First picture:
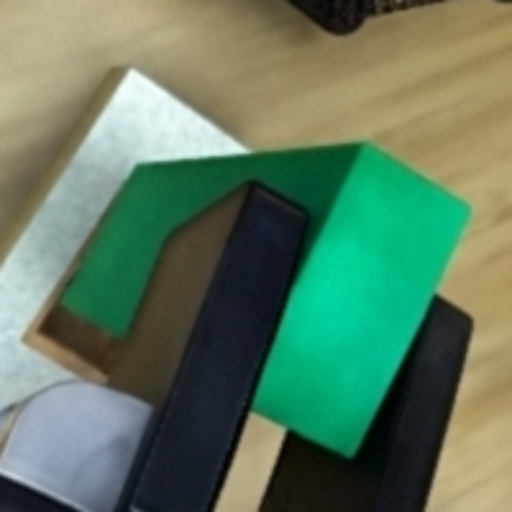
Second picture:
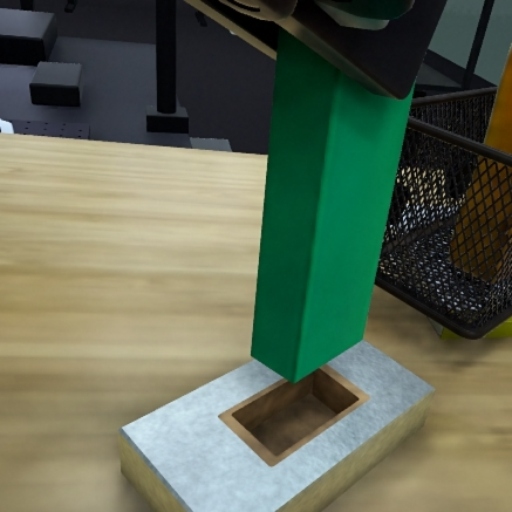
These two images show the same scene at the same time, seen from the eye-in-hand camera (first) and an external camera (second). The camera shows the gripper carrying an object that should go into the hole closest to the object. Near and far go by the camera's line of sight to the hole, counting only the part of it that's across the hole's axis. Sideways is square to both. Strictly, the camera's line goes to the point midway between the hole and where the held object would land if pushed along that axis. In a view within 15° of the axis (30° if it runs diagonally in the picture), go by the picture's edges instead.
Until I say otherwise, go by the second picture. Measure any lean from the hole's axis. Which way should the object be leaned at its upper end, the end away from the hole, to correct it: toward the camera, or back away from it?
Toward the camera
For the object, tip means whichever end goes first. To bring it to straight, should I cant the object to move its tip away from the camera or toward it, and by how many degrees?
Tip away from the camera, 4°
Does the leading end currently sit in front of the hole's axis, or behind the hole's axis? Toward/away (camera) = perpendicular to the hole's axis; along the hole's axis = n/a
behind
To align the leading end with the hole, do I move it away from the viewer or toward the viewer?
toward
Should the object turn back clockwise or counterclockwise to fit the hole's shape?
clockwise
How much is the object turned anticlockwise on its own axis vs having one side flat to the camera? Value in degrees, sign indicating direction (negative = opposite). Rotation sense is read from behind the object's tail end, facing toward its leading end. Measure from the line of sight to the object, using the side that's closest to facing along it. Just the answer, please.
-36
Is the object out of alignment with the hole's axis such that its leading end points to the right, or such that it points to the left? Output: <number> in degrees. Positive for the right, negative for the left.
1
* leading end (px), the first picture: x=133, y=252
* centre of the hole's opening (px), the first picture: x=116, y=287
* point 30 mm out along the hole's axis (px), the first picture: x=163, y=314
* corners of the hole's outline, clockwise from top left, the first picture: x=124, y=195, x=194, y=242, x=108, y=377, x=35, y=332
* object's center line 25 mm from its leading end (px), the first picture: x=174, y=260
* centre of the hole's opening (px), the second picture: x=297, y=406
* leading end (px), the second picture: x=308, y=348
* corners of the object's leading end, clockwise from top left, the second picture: x=249, y=356, x=321, y=317, x=363, y=340, x=293, y=385
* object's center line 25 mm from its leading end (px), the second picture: x=321, y=263
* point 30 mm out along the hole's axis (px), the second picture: x=313, y=314
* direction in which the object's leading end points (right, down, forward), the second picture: [-0.13, 0.87, 0.48]
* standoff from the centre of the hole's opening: 13.1 mm
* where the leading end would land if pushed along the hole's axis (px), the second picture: x=302, y=384
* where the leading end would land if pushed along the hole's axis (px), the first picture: x=114, y=243
